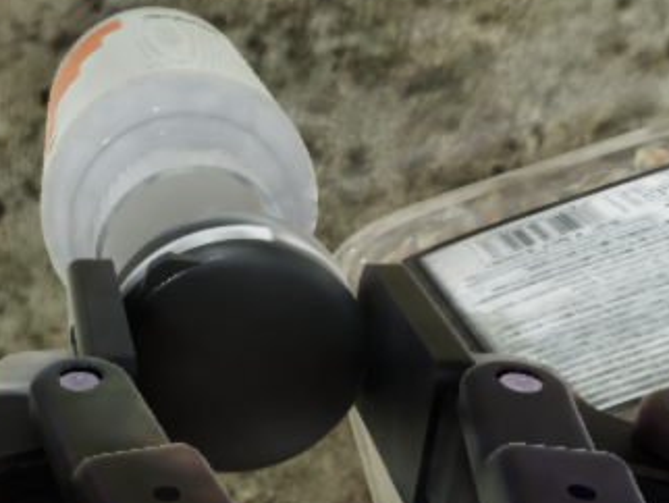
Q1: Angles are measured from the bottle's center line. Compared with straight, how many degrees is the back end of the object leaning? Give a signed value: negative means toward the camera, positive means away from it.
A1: +5°
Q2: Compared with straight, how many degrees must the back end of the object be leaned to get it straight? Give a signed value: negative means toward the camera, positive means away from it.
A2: -5°
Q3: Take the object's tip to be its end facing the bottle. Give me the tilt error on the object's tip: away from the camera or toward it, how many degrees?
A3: Toward the camera, 5°
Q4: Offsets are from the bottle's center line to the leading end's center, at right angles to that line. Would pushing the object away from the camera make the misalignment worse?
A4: Yes
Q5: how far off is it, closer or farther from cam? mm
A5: farther, 10.3 mm
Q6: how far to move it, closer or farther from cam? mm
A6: closer, 10.3 mm
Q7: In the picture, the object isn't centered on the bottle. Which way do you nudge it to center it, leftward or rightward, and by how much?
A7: Leftward, 2.1 mm
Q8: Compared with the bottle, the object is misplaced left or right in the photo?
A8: Right
